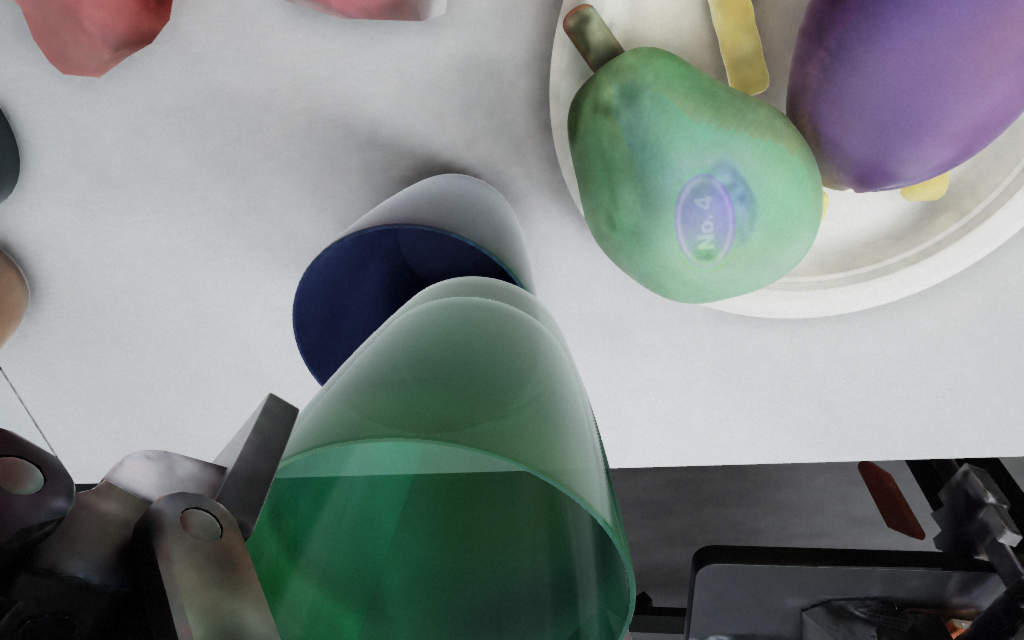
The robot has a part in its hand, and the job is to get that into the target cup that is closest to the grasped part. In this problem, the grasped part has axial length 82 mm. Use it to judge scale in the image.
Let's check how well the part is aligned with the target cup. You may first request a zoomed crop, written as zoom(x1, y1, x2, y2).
zoom(120, 10, 750, 640)
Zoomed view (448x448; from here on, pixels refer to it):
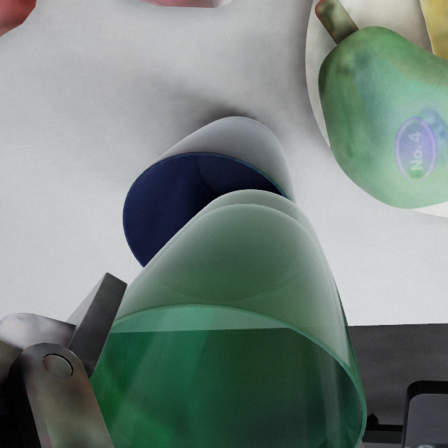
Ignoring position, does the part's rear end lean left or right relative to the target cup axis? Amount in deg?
right, 1.4°
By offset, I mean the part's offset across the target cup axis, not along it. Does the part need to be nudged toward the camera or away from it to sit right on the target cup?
Away from it
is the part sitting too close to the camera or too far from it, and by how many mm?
too close to the camera, 11.9 mm
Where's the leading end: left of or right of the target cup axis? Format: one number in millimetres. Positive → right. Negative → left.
18.9
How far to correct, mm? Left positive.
18.9 mm
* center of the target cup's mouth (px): x=210, y=233
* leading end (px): x=254, y=243
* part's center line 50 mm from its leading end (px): x=237, y=332
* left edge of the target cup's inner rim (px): x=126, y=207
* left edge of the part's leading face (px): x=193, y=225
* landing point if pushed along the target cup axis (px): x=259, y=224
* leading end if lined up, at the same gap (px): x=203, y=252
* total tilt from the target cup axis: 1.5°
